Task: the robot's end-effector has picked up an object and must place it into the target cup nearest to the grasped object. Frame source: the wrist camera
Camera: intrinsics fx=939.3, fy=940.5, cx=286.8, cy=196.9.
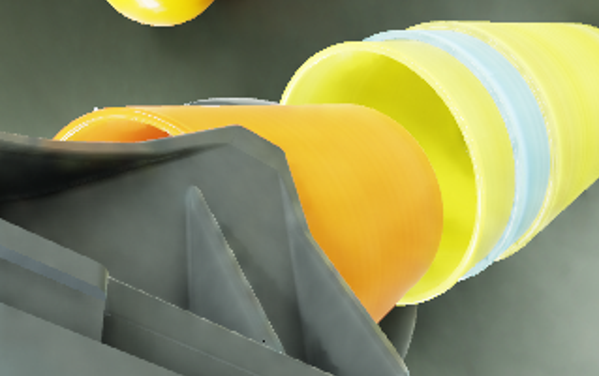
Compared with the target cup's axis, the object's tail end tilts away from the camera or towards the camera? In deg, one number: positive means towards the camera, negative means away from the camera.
8

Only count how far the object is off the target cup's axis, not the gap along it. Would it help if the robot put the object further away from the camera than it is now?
Yes
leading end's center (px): x=358, y=201
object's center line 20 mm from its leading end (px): x=315, y=219
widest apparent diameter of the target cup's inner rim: 254 px
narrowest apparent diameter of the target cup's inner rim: 187 px
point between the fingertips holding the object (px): x=243, y=151
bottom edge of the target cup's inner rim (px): x=415, y=297
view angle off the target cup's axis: 43°
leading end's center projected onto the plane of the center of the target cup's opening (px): x=385, y=190
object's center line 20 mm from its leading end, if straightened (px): x=308, y=221
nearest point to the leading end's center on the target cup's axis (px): x=340, y=188
